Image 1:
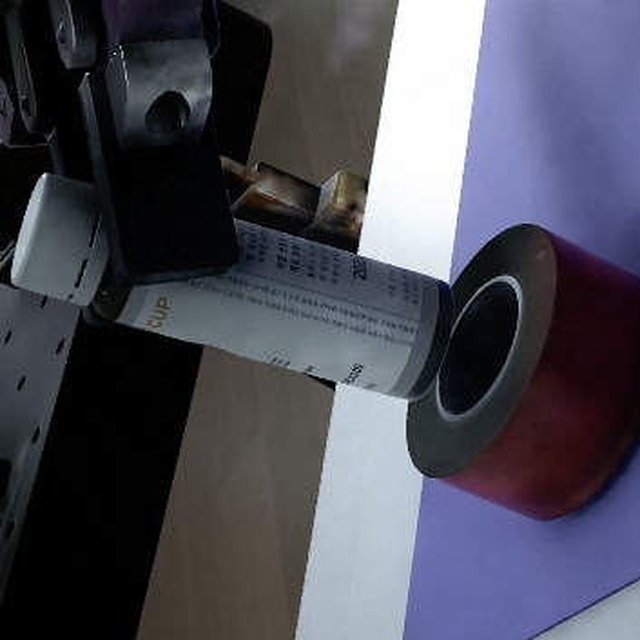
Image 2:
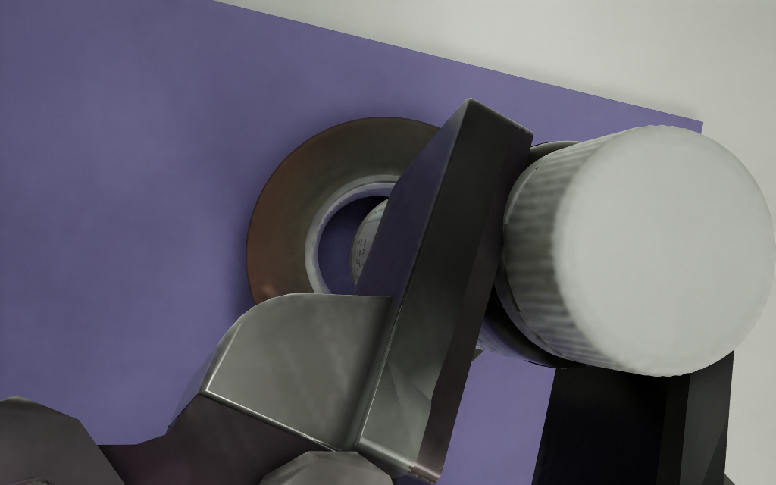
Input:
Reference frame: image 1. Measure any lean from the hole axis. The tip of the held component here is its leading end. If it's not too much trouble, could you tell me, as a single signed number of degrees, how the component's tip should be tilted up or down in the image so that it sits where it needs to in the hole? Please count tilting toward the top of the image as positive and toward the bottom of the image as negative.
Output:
-7°
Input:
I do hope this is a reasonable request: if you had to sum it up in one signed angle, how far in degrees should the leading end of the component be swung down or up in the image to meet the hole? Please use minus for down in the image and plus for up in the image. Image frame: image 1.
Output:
-7°
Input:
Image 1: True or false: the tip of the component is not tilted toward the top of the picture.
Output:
False
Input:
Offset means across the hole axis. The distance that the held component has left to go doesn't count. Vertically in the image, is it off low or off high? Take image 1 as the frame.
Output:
Low
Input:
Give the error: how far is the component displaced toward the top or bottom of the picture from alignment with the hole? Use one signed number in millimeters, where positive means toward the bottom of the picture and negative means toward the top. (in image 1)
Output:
+2.4 mm
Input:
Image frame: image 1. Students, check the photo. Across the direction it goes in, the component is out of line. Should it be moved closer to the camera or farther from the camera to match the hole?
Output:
Closer
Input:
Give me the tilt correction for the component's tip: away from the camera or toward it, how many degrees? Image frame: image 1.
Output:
Away from the camera, 7°
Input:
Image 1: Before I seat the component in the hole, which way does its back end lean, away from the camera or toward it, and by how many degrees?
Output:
Away from the camera, by 7 degrees.
